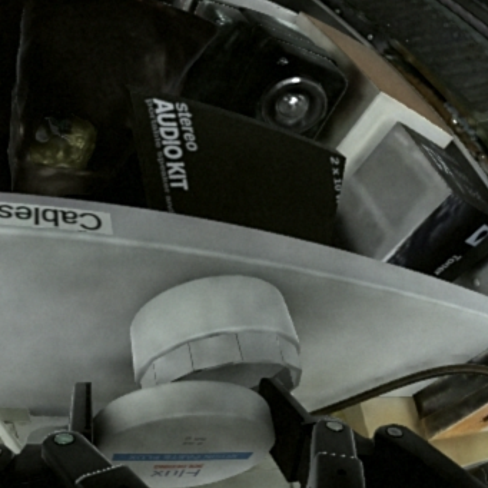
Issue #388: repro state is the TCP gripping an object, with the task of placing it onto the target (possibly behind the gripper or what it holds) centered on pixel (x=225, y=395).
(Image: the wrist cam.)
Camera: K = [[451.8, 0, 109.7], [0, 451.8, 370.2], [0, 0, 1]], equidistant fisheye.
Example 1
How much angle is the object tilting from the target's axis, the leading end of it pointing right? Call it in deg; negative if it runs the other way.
1.4
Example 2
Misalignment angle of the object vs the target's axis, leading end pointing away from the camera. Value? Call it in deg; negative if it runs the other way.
9.2
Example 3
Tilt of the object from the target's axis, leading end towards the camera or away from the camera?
away
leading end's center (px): [179, 426]
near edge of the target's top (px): [223, 363]
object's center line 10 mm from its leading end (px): [182, 452]
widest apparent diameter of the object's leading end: 181 px
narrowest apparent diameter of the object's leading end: 80 px
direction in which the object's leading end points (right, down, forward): [-0.04, -0.83, 0.55]
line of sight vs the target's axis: 70.8°
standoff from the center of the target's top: 7.8 mm
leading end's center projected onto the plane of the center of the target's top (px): [176, 405]
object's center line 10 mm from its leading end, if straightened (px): [184, 454]
